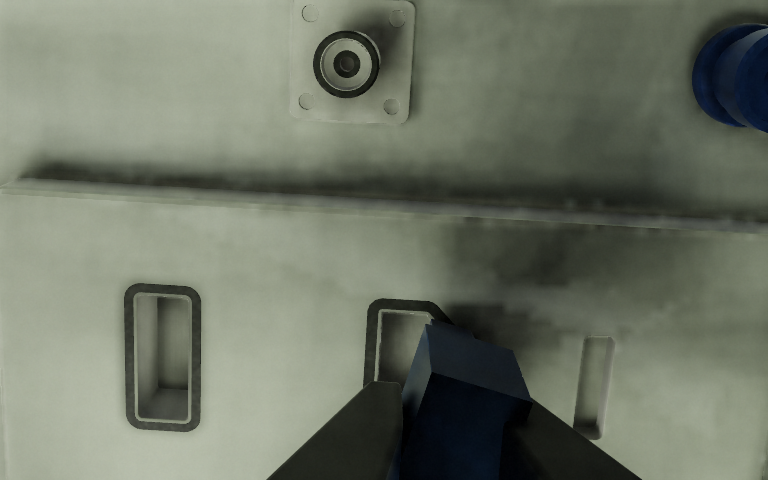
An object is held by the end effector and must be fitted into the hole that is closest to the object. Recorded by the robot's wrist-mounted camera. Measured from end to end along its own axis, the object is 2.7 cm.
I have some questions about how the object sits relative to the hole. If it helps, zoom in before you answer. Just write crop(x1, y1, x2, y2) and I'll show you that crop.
crop(240, 200, 520, 480)
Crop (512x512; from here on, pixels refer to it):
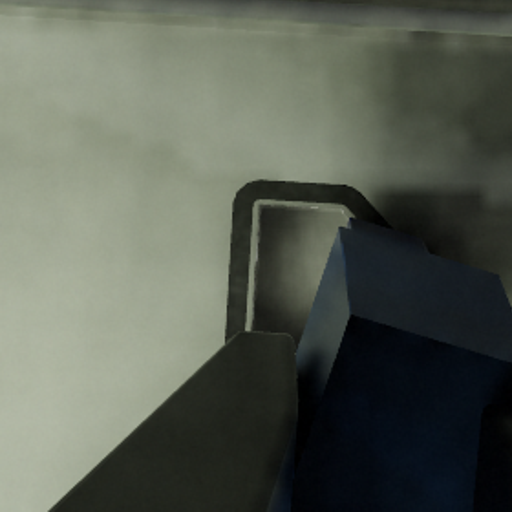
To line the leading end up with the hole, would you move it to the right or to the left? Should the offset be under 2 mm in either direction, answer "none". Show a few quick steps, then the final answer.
Leading end at (364, 326), hole at (313, 317)
Gap along the axis ≈ 2.4 mm
Pushed straight in, it lands at (363, 314)
Its miss has a component of 49.9 px to the right
Scale that way ≈ 12.3 px/mm
Offset = 49.9 / 12.3 = 4.1 mm
=> left
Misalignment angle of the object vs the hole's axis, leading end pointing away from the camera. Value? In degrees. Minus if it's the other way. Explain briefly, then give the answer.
Leading end at (364, 326)
20 mm back along its center line: (382, 441)
If it were straight, that would be at (381, 446)
The difference has a component of 4.5 px nearer to the camera
At about 13.57 px/mm, that's 4.5 / 13.57 = 0.3 mm
Its tail end leans asin(0.3 / 20) = 1° that way, so its leading end points further from the camera
=> 1
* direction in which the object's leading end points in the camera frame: [0.00, -0.23, 0.97]
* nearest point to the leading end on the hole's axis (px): (314, 329)
